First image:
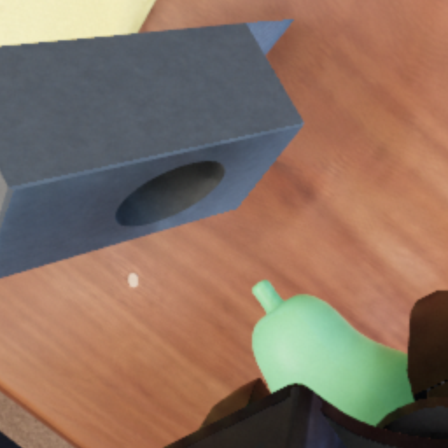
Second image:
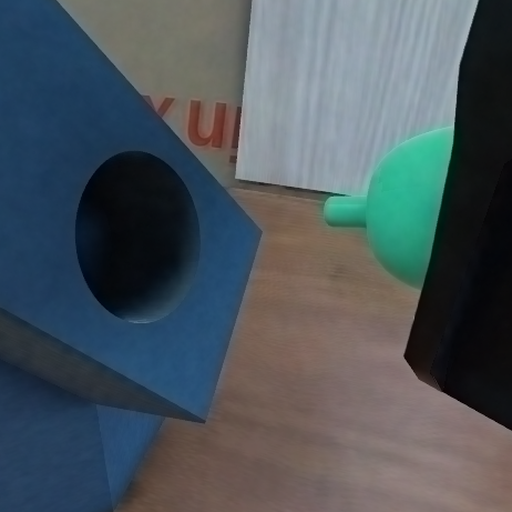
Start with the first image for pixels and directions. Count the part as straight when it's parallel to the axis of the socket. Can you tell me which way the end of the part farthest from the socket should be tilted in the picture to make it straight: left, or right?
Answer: Left
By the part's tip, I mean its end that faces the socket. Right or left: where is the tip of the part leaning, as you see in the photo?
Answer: left
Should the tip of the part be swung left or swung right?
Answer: It should be swung right.
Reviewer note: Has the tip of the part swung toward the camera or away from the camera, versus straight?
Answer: The tip has swung 5° toward the camera.
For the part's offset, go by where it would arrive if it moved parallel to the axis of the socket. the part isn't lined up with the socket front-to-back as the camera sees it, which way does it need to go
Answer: back, away from the camera
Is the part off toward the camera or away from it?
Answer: toward
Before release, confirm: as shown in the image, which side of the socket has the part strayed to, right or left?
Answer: Right
